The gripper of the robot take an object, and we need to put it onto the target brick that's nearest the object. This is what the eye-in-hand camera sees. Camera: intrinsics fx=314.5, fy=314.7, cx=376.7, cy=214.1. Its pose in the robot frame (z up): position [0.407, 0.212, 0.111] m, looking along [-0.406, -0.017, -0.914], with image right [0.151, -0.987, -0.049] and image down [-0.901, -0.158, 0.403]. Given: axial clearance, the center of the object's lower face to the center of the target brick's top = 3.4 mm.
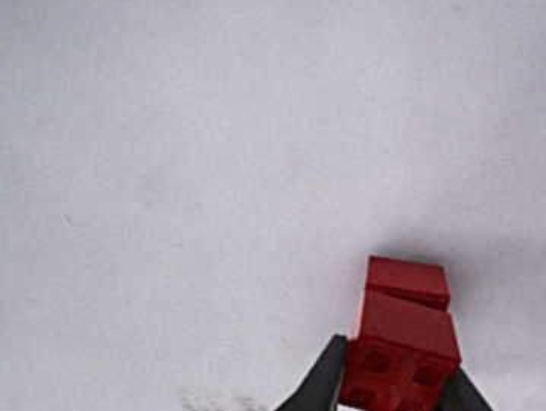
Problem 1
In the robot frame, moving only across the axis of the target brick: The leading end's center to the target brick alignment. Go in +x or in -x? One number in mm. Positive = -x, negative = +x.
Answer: -0.4
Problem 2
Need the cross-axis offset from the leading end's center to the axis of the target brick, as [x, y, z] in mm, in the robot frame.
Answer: [0.4, -2.4, 0.0]
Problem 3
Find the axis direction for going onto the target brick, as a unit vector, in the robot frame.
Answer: [0.00, 0.00, -1.00]
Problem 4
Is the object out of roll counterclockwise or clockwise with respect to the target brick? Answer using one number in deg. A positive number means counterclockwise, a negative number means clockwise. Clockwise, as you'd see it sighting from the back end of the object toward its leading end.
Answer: -9
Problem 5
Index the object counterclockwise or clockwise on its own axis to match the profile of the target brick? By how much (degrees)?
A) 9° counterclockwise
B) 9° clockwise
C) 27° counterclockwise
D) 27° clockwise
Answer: A
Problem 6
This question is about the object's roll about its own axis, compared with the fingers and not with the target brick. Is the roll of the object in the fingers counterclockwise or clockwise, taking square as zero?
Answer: Clockwise
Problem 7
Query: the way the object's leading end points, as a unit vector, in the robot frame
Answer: [0.01, 0.00, -1.00]
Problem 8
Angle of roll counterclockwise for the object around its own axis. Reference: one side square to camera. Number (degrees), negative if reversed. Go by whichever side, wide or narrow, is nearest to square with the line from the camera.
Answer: -19
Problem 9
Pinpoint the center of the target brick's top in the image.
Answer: [400, 326]
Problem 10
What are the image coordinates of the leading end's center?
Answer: [394, 333]
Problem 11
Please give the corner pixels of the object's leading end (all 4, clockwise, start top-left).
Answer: [365, 288], [452, 313], [419, 373], [341, 352]
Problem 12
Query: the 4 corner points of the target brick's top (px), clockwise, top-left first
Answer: [367, 289], [448, 302], [430, 360], [357, 349]
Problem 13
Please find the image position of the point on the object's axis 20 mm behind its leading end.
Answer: [394, 384]
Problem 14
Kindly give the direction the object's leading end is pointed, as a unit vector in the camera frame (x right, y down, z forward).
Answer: [0.05, -0.41, 0.91]
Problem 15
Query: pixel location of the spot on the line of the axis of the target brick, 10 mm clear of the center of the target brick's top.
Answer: [401, 348]
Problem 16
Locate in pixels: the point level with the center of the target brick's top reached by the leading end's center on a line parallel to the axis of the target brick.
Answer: [394, 326]
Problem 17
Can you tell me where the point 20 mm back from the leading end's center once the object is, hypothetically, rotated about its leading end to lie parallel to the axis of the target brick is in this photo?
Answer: [394, 383]
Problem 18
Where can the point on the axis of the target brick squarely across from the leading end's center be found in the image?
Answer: [400, 333]
